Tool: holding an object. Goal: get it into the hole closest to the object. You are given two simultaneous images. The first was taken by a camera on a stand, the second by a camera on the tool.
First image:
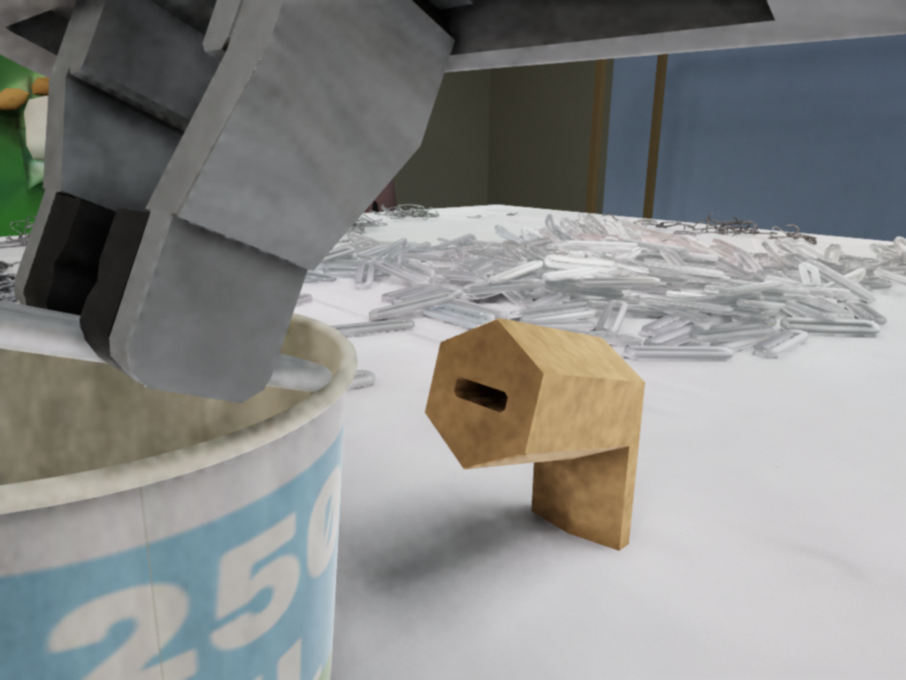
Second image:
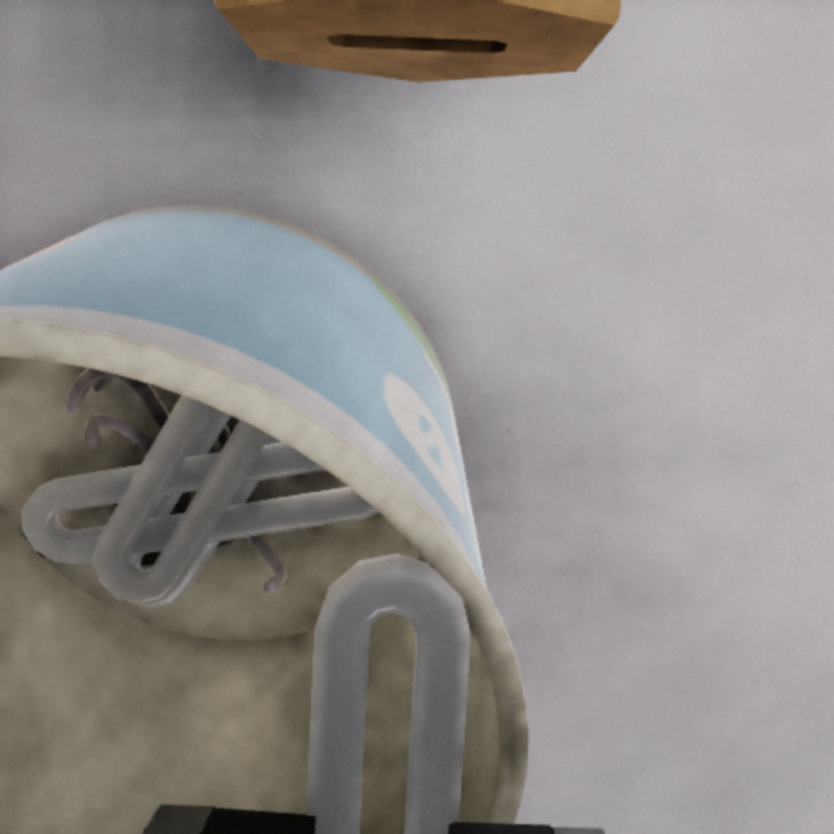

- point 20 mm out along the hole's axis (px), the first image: (418, 391)
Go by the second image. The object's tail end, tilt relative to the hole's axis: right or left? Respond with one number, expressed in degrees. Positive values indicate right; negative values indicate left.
-1
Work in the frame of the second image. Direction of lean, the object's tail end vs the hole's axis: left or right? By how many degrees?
left, 1°
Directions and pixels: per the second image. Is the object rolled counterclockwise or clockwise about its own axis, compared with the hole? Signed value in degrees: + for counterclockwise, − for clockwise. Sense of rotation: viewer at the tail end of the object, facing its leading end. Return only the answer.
1
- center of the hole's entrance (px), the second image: (417, 44)
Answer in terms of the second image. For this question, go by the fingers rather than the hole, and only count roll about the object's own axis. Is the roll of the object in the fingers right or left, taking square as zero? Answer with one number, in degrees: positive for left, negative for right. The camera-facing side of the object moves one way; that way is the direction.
0
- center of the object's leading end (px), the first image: (322, 376)
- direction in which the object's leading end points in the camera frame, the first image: [0.64, 0.17, 0.75]
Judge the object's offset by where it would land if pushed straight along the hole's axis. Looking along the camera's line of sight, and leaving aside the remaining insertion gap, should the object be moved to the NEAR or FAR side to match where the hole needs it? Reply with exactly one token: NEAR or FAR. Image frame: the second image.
FAR
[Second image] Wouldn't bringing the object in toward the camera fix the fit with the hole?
No
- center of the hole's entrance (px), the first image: (480, 394)
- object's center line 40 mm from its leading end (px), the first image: (69, 334)
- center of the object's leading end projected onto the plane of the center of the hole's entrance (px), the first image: (481, 385)
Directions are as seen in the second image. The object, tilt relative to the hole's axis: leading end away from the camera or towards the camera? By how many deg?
away, 5°
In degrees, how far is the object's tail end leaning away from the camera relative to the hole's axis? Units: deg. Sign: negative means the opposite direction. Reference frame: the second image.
-5
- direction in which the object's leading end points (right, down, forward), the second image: [0.06, -0.99, -0.10]
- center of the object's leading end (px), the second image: (397, 556)
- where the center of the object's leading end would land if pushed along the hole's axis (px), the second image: (416, 38)
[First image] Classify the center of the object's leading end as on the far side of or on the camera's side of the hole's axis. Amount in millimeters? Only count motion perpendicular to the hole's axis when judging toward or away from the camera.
camera's side, 0.4 mm
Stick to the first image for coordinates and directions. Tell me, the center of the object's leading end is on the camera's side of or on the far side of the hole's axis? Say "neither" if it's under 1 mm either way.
neither
